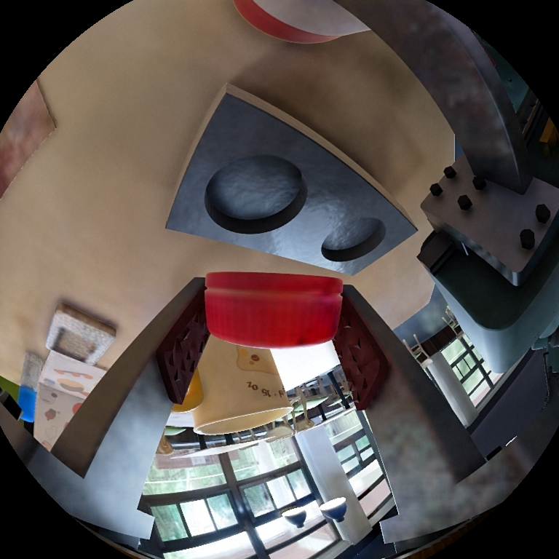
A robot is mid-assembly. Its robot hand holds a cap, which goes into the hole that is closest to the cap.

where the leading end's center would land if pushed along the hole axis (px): (258, 195)
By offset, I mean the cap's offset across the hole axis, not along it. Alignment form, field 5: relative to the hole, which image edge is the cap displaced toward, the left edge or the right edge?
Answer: Right edge
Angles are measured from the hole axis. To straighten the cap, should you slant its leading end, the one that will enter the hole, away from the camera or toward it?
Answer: away
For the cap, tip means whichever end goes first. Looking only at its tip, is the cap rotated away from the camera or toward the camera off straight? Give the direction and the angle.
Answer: Toward the camera, 26°
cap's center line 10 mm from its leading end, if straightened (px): (280, 307)
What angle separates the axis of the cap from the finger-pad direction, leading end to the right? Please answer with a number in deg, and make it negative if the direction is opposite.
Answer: 0
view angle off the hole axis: 40°
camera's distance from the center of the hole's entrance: 9.3 cm
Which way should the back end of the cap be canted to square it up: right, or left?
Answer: It should be canted right.
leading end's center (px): (274, 277)
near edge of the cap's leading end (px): (262, 272)
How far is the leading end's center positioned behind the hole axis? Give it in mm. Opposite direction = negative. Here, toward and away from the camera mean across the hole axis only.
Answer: -2.1
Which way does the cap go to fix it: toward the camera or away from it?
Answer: Away from the camera, 2.1 mm.
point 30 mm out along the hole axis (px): (267, 257)
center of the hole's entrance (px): (256, 199)
